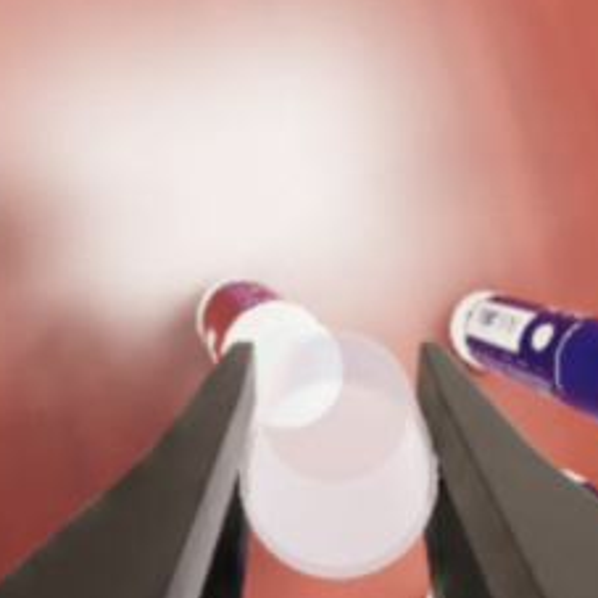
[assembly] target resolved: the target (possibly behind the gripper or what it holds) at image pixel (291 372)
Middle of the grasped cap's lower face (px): (335, 409)
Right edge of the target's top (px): (343, 369)
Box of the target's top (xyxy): [237, 316, 343, 428]
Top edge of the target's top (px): (291, 316)
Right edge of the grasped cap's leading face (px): (414, 411)
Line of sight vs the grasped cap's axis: 20 degrees
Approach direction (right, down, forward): [-0.25, 0.12, 0.96]
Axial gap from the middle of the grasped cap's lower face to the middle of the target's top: 41.1 mm
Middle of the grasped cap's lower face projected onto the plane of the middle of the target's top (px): (286, 361)
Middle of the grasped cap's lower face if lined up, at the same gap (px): (341, 423)
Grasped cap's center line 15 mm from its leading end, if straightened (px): (362, 436)
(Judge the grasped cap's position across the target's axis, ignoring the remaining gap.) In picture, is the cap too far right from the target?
No
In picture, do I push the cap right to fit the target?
Yes
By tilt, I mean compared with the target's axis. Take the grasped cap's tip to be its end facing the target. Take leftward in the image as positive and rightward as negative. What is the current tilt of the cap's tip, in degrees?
-13°
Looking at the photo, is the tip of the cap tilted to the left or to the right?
To the right.
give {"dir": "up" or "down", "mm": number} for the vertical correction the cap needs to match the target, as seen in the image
{"dir": "down", "mm": 2.2}
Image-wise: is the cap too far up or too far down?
Too far up
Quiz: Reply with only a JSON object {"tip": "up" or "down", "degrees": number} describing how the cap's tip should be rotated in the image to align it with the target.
{"tip": "down", "degrees": 6}
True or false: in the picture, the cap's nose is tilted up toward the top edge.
True
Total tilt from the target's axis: 14 degrees
